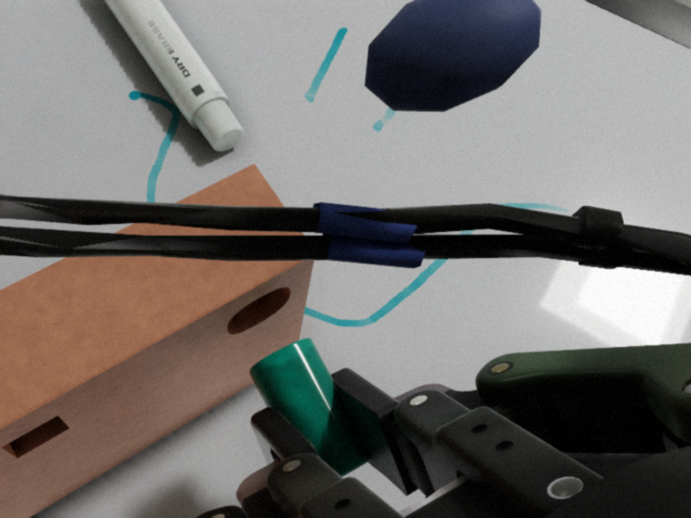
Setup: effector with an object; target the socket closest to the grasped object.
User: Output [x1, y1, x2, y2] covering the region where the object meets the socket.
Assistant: [160, 188, 490, 518]
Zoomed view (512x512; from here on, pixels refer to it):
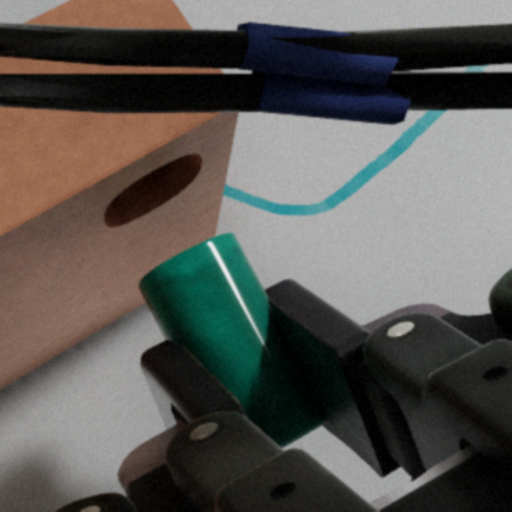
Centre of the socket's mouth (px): (153, 191)
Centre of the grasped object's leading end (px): (185, 259)
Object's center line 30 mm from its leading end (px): (269, 419)
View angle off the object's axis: 81°
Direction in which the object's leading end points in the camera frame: [-0.48, -0.85, 0.22]
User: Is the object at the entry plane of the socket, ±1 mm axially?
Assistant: No
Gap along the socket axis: 11.2 mm
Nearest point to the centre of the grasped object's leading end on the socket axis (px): (189, 245)
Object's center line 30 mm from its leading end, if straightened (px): (283, 409)
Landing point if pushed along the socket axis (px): (151, 206)
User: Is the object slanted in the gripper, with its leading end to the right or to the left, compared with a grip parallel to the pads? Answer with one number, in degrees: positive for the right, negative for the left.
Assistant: -1
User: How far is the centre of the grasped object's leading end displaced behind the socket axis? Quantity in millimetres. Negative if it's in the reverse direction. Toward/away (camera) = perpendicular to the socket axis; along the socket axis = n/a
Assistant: 6.9
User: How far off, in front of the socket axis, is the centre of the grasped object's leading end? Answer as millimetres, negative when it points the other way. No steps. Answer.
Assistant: -6.9
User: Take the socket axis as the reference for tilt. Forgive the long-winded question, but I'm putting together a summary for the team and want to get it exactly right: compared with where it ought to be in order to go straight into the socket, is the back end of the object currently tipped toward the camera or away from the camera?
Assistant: Away
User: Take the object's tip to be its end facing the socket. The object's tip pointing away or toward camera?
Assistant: toward
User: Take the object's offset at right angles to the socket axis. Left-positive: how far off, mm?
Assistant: 1.7 mm
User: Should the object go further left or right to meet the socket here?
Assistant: right
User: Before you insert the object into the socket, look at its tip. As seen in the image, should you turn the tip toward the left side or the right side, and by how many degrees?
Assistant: The left side, 5 degrees
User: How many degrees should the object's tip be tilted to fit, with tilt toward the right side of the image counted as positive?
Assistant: -5°
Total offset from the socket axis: 7.1 mm
